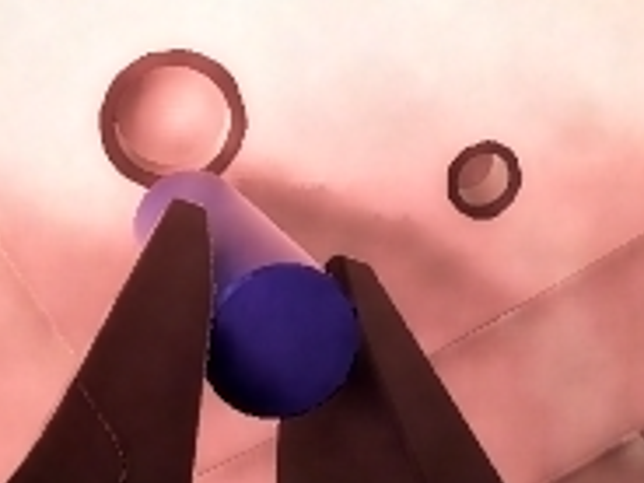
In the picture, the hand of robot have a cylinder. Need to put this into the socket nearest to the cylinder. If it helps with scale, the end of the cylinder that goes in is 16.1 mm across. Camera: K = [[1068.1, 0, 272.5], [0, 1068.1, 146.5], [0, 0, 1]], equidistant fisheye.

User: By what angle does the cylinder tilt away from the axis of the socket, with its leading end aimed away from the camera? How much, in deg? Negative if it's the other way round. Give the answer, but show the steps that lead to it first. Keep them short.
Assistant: Leading end at x=190, y=225
30 mm back along its center line: x=237, y=285
If it were straight, that would be at x=204, y=317
The difference has a component of 25.1 px toward the camera
At about 8.03 px/mm, that's 25.1 / 8.03 = 3.1 mm
Its back end leans asin(3.1 / 30) = 6° that way, so its leading end points away from the camera
Answer: +6
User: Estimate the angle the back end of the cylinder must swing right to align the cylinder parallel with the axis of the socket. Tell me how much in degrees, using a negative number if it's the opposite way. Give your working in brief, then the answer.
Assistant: Leading end at x=190, y=225
30 mm back along its center line: x=237, y=285
If it were straight, that would be at x=204, y=317
The difference has a component of 37.9 px right
At about 8.87 px/mm, that's 37.9 / 8.87 = 4.3 mm
Its back end leans asin(4.3 / 30) = 8° that way, so its leading end points left
Answer: -8
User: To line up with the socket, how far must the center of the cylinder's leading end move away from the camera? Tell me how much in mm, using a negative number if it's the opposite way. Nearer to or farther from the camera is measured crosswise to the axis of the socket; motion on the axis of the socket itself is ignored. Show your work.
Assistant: Leading end at x=190, y=225, socket at x=172, y=123
Gap along the axis ≈ 13.1 mm
Pushed straight in, it lands at x=185, y=195
Its miss has a component of 73.5 px away from the camera
Scale that way ≈ 6.42 px/mm
Offset = 73.5 / 6.42 = 11.4 mm
Answer: -11.4
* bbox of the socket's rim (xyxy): [115, 66, 230, 177]
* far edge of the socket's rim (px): x=180, y=178
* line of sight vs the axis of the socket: 15°
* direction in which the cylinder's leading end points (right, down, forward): [-0.25, -0.15, 0.96]
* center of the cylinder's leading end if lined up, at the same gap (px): x=176, y=147
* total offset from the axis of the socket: 11.5 mm
